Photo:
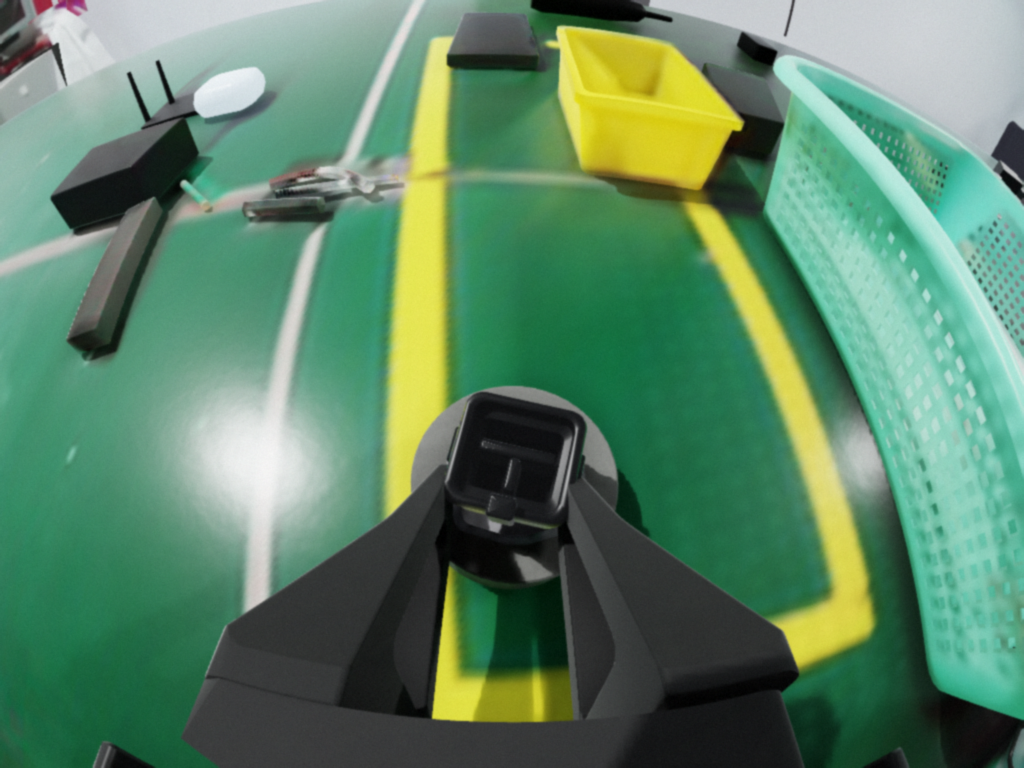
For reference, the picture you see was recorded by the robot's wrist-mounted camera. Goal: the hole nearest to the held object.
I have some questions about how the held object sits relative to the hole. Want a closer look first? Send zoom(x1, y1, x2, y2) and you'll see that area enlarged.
zoom(330, 360, 590, 620)
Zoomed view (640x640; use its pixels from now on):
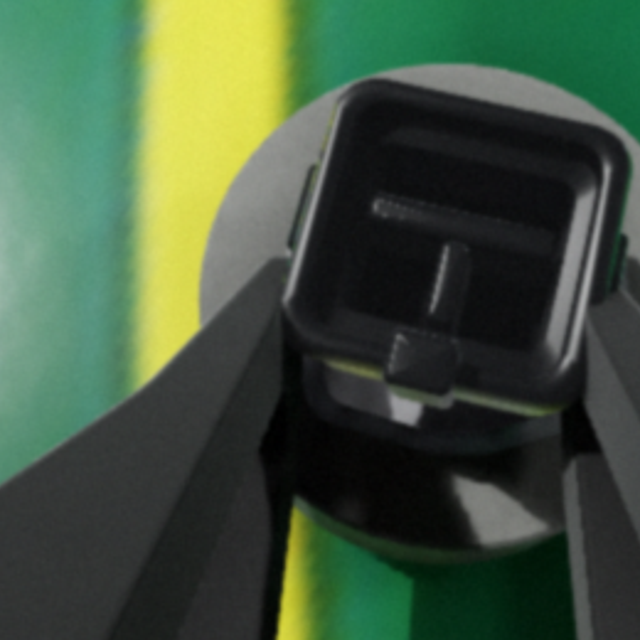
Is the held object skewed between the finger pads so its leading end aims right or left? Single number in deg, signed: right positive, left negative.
3
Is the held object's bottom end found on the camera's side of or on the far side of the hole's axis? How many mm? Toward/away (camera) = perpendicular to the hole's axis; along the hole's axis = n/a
Camera's side, 0.7 mm
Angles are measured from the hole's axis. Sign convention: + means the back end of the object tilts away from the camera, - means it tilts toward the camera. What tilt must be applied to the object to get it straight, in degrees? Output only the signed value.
+7
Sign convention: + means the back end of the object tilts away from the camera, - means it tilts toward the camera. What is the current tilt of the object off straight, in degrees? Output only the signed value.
-7
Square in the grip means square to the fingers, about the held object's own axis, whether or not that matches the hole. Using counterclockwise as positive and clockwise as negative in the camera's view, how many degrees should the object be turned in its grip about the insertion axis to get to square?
+13°
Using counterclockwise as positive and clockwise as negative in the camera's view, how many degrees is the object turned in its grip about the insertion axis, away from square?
-13°
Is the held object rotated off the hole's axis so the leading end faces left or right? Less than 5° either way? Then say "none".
none
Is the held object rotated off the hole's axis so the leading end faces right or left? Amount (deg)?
Right, 4°
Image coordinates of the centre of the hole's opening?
[458, 289]
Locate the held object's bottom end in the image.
[460, 285]
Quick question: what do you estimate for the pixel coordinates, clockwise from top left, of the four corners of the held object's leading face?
[373, 154], [600, 205], [552, 421], [315, 364]
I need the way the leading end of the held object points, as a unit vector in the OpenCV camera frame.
[0.02, 0.39, 0.92]
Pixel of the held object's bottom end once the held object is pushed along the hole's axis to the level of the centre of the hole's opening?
[457, 294]
